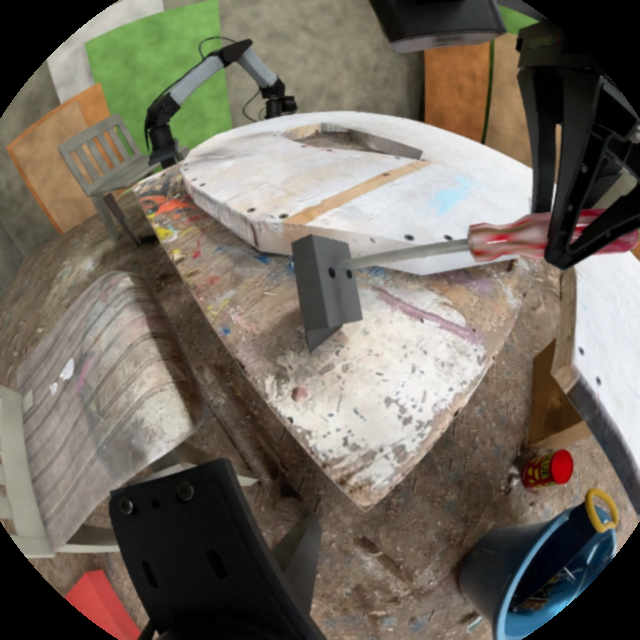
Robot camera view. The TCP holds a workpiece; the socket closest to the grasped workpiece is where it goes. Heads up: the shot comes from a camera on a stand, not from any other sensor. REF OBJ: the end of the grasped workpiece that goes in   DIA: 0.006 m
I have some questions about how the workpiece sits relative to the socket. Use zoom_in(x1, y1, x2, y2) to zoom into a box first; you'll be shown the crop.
zoom_in(290, 220, 390, 320)
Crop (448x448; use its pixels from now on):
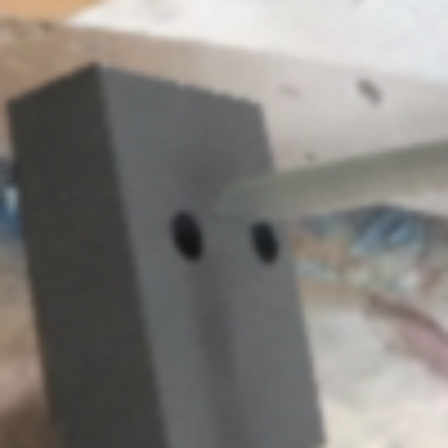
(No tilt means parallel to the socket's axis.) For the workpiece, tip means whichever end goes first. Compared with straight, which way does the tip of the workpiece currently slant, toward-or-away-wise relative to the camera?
Toward the camera
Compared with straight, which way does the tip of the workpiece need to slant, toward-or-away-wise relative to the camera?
Away from the camera
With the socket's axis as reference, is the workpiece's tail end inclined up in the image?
No
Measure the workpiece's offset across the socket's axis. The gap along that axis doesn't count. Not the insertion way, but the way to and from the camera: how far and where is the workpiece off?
3 mm too far from the camera
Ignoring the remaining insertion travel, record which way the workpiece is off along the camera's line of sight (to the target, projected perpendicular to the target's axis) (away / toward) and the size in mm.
Away, 3 mm
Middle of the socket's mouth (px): [187, 236]
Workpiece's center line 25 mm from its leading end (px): [397, 174]
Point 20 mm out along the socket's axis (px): [325, 195]
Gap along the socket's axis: 0.003 m
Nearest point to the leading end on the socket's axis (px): [204, 231]
